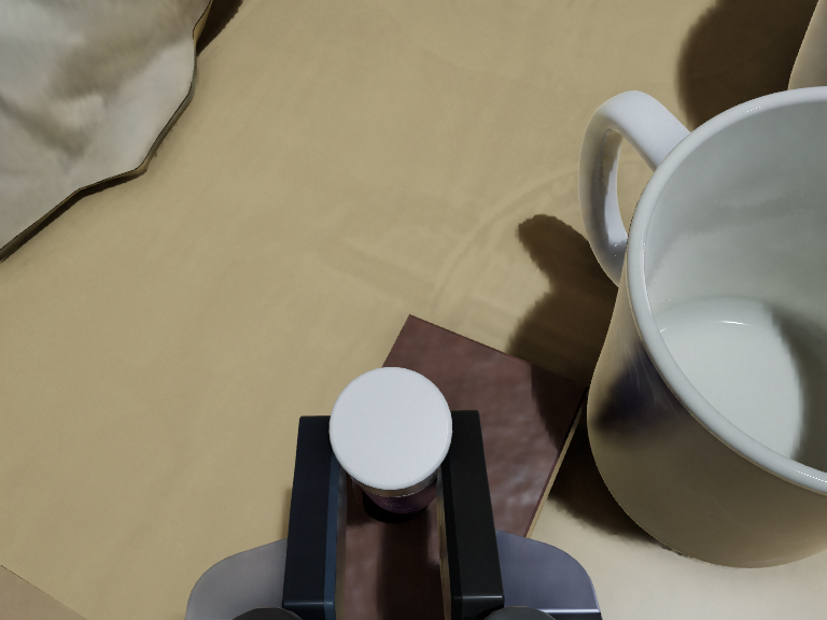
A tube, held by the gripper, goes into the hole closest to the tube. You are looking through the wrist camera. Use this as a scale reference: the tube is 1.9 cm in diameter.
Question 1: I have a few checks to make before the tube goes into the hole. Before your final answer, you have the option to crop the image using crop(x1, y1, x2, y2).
crop(300, 310, 560, 570)
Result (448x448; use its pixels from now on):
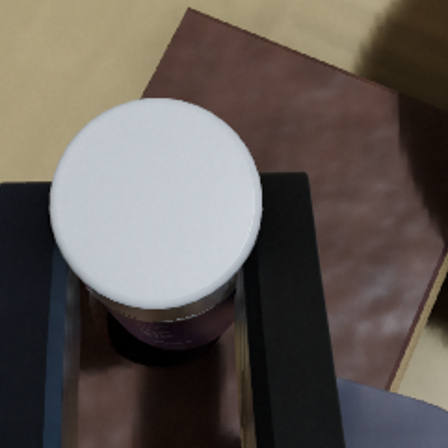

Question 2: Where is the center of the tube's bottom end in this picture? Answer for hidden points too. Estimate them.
[177, 277]

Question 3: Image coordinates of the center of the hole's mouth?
[162, 292]

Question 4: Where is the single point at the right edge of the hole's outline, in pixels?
[235, 290]

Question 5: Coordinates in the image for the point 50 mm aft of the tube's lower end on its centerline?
[162, 226]

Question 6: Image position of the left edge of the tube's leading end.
[105, 278]

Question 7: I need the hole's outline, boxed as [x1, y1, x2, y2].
[89, 221, 235, 367]

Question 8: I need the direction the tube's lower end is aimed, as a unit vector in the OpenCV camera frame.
[0.02, 0.29, 0.96]

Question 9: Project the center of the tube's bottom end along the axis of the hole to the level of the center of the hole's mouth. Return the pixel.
[181, 286]

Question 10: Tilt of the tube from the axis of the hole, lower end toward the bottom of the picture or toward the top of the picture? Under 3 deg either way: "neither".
Up

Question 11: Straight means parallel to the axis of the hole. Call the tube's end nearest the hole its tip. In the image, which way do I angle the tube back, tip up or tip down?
Tip down

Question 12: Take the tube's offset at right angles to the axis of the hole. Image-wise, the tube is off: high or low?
High

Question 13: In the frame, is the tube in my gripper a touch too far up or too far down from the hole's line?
up

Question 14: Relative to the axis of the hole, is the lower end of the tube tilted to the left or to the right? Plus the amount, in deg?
Left, 4.8 deg

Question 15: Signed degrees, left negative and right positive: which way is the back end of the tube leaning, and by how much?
+4.8°
